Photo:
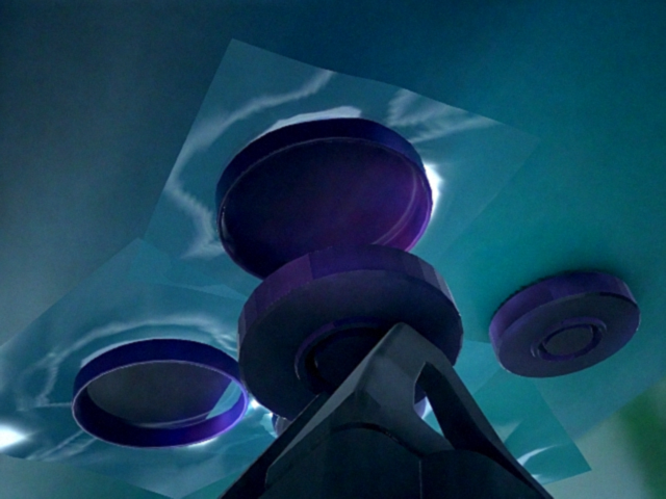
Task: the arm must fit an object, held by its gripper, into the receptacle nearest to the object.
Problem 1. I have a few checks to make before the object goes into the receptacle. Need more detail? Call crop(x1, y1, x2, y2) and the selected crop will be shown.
crop(90, 50, 500, 460)
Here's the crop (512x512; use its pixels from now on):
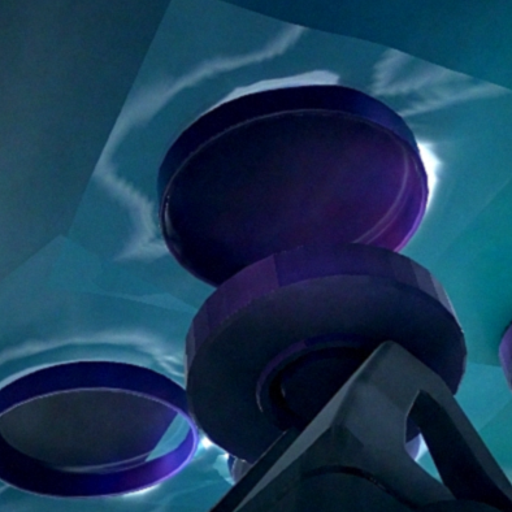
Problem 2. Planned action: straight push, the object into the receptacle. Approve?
Not yet. Tilt the object's back end 8.9° away from the viewer, pivoting on its leading end. Then slide it straight in.
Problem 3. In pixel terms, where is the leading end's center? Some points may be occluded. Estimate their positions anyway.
(319, 341)
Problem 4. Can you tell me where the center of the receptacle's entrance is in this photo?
(295, 214)
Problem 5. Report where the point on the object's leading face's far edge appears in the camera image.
(335, 425)
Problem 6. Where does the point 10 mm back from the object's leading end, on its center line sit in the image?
(327, 378)
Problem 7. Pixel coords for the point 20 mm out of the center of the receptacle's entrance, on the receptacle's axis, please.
(308, 282)
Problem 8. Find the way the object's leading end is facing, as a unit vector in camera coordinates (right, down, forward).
[-0.15, -0.64, 0.76]
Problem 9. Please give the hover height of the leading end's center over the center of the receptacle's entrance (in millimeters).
35.8
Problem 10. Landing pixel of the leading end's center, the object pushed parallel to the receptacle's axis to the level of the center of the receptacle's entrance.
(295, 213)
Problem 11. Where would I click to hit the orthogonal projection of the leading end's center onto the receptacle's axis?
(319, 341)
